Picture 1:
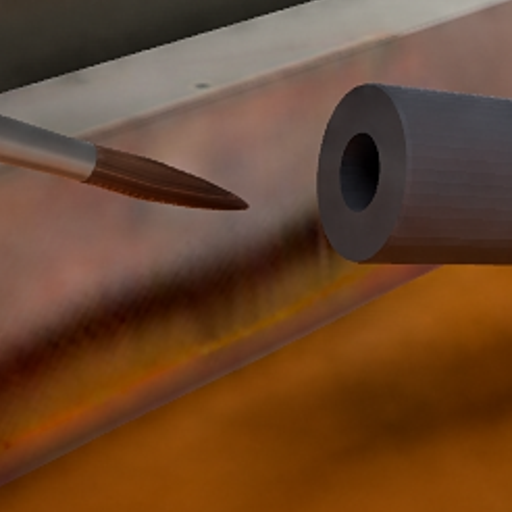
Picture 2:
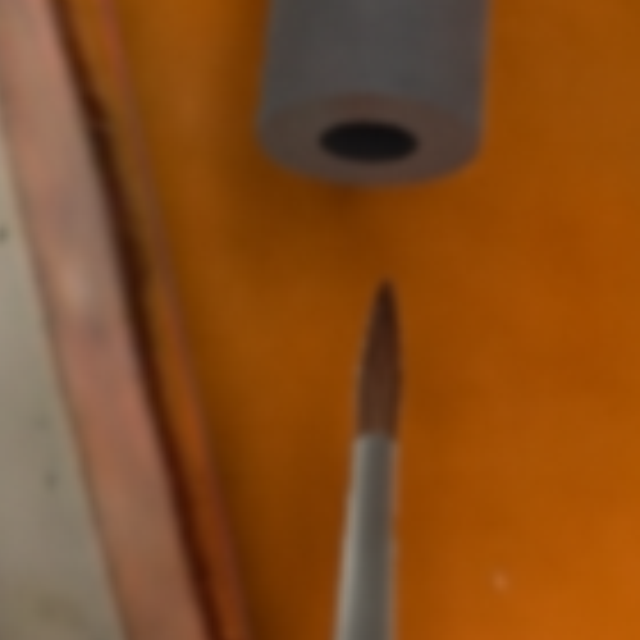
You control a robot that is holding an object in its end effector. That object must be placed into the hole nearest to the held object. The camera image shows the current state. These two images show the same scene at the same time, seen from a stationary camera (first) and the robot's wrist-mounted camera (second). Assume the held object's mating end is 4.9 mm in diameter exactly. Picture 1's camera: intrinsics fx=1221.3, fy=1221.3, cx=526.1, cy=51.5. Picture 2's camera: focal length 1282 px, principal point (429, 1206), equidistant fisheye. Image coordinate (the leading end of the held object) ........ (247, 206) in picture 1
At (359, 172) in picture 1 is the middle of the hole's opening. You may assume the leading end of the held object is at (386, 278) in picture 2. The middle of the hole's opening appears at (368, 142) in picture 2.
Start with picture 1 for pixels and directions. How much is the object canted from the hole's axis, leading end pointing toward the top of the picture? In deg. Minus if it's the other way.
-11

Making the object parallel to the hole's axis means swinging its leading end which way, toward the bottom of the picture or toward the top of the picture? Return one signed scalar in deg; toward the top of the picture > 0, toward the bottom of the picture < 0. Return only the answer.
11

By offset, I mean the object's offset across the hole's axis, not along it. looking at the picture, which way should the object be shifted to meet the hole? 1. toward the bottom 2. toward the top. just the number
2

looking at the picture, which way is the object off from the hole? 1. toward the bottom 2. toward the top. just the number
1

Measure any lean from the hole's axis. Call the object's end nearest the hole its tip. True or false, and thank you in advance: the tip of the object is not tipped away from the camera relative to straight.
False

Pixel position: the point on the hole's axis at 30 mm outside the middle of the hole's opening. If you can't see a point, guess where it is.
(92, 154)

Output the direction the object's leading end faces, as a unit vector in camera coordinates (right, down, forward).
[0.68, 0.31, 0.66]

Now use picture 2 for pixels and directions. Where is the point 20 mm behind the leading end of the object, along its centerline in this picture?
(375, 458)

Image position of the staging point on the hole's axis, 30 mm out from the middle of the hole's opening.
(348, 431)

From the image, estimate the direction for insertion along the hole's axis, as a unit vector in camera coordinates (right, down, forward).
[0.05, -0.94, -0.33]

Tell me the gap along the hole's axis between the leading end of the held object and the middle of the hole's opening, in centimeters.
1.32

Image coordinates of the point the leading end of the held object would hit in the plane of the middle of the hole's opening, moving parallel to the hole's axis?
(395, 160)

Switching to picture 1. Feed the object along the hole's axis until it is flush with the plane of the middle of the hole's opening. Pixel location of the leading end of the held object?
(356, 211)
